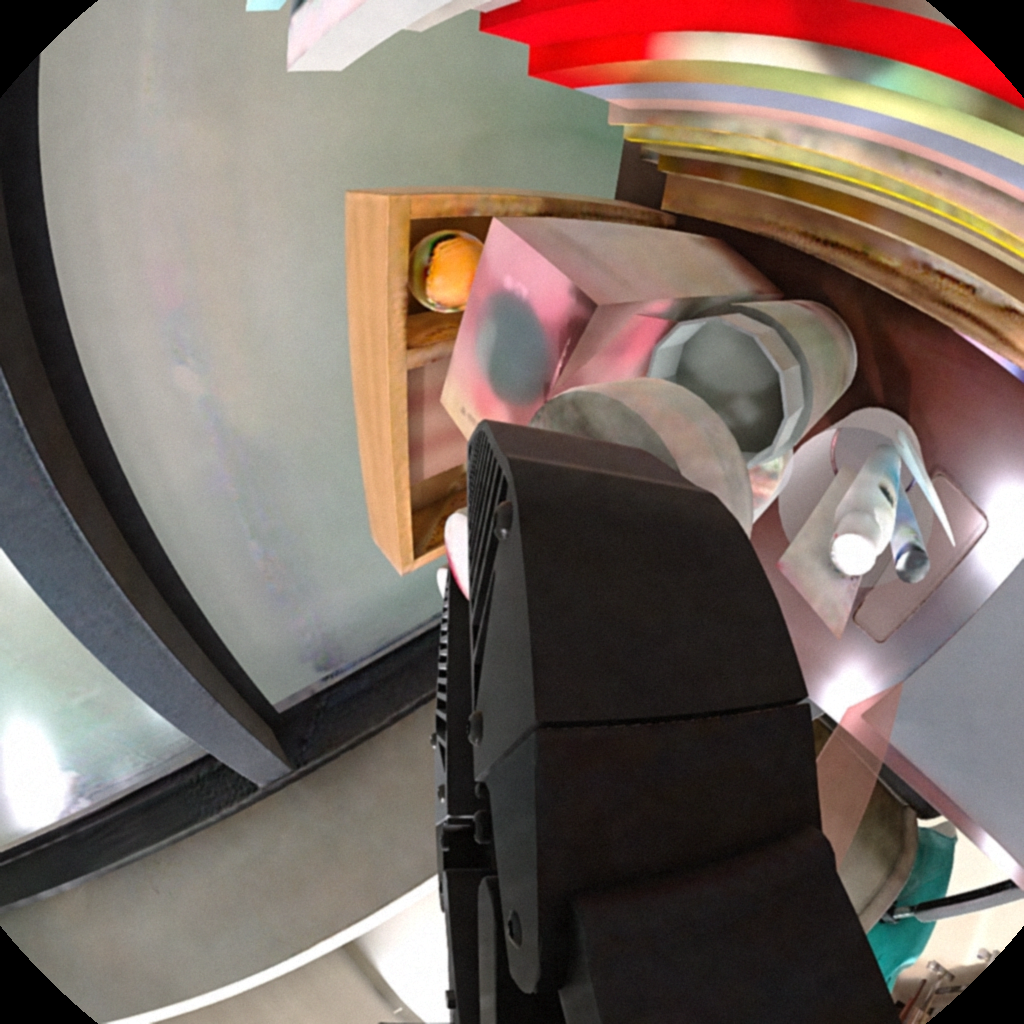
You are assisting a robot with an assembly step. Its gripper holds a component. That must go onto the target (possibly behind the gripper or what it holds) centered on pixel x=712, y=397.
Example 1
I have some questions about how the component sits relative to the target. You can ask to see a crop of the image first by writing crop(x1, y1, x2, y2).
crop(330, 220, 870, 760)
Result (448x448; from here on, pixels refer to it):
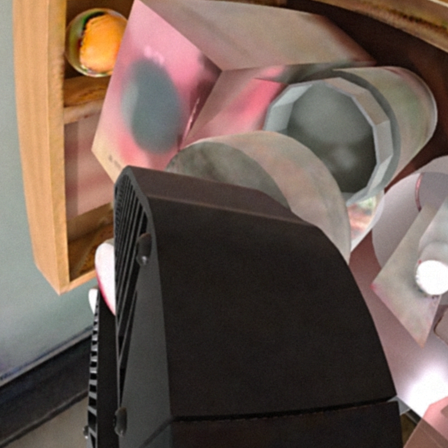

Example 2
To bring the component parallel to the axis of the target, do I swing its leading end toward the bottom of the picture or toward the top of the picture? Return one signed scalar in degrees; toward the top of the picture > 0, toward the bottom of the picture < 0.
8

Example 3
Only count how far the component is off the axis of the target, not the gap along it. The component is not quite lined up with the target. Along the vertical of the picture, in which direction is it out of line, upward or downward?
Downward

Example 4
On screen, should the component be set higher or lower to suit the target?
higher

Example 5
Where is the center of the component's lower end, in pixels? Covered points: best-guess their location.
(264, 227)

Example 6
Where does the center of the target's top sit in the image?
(316, 147)

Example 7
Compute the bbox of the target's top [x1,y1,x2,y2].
[262, 80, 379, 210]

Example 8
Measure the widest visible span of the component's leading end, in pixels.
191 px

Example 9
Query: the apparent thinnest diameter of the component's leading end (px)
144 px

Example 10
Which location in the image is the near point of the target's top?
(368, 114)

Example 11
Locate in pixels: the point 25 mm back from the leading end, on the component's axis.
(209, 249)

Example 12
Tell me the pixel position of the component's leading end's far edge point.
(209, 254)

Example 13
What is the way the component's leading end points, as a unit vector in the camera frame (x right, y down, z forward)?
[0.81, -0.26, 0.53]

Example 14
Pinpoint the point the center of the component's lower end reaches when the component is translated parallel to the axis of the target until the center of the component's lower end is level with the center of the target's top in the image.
(327, 185)

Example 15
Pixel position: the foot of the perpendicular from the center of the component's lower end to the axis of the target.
(250, 179)
